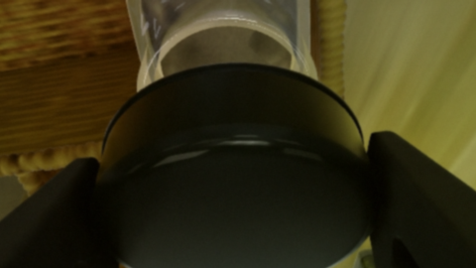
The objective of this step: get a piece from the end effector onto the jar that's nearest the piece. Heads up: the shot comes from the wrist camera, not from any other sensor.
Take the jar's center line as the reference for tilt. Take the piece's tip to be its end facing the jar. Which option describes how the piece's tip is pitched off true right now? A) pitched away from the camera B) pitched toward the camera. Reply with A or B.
B
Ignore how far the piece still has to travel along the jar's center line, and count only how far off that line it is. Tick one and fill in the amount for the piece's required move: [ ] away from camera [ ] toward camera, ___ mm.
Toward camera, 1.5 mm
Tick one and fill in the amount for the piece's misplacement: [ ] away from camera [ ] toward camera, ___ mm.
Away from camera, 1.5 mm
